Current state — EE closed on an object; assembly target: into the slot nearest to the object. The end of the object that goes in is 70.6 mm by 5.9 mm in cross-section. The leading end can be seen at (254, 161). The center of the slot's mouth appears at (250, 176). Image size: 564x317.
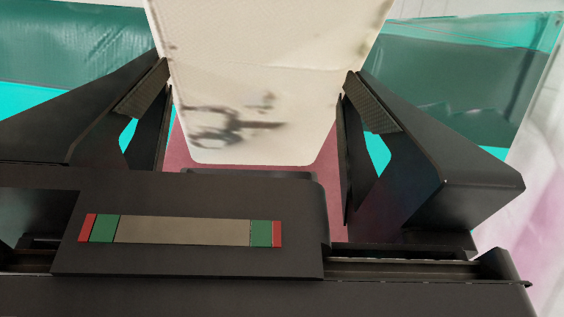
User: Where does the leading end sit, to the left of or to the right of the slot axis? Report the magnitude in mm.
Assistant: 2 mm right
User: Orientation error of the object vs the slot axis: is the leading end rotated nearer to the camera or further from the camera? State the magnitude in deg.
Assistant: 18° further
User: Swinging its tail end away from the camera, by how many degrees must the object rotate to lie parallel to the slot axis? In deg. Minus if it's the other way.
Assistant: 18
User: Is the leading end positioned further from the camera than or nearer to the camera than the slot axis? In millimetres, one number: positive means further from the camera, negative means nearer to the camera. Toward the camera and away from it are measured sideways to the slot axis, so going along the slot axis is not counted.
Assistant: 4
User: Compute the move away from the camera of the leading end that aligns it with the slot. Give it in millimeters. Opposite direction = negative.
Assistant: -4
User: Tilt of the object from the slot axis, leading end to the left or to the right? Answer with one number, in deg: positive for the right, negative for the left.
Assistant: -1
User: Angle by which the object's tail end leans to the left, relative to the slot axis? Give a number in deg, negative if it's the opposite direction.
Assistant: -1
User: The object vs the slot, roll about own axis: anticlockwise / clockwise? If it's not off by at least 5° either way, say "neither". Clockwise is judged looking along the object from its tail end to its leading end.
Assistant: neither
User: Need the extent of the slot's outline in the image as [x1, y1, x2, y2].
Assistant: [184, 168, 312, 184]
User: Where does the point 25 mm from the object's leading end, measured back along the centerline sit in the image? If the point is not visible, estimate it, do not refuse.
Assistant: (256, 140)
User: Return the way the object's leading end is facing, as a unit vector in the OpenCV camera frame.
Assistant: [-0.12, 0.45, 0.89]
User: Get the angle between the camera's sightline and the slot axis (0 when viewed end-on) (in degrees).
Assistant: 41
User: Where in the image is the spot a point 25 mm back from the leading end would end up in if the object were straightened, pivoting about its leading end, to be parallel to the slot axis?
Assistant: (256, 128)
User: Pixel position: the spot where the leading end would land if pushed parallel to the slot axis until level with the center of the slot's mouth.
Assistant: (253, 170)
